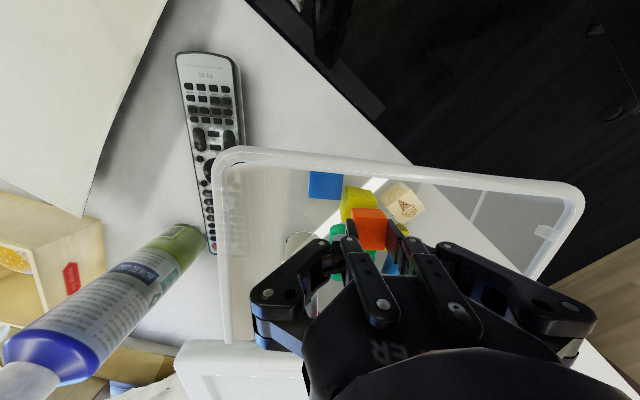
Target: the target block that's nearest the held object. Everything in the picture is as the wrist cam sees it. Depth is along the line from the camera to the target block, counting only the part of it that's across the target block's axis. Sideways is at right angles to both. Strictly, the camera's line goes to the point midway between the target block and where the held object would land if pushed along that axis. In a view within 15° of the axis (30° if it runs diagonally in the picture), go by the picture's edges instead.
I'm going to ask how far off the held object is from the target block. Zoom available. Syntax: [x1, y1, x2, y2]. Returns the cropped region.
[310, 180, 410, 280]
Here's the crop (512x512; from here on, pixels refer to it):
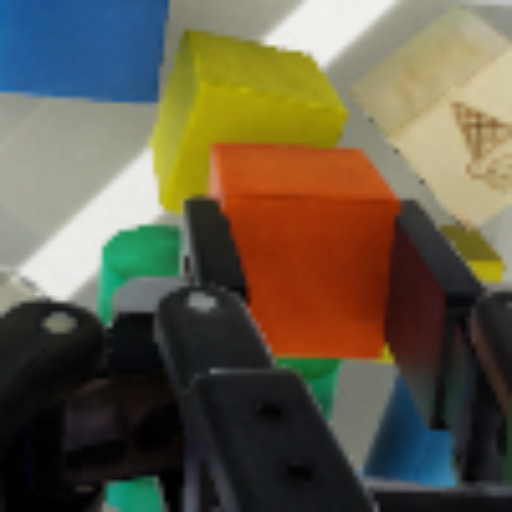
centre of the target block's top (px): [254, 163]
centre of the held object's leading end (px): [280, 216]
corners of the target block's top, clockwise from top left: [201, 79], [353, 111], [304, 241], [160, 212]
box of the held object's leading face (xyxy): [200, 139, 363, 289]
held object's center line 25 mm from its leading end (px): [307, 272]
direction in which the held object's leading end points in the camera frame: [0.05, -0.27, 0.96]
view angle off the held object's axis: 24°
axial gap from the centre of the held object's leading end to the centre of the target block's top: 8 mm
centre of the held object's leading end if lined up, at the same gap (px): [262, 180]
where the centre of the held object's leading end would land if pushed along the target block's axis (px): [271, 197]
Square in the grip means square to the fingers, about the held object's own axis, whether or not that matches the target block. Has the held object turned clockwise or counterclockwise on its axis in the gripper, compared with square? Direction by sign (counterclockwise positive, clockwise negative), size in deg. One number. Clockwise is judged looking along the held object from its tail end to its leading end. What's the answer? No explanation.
-1
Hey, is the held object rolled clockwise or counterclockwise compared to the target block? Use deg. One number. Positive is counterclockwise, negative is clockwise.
12
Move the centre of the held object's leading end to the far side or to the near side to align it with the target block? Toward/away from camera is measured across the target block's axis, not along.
near side
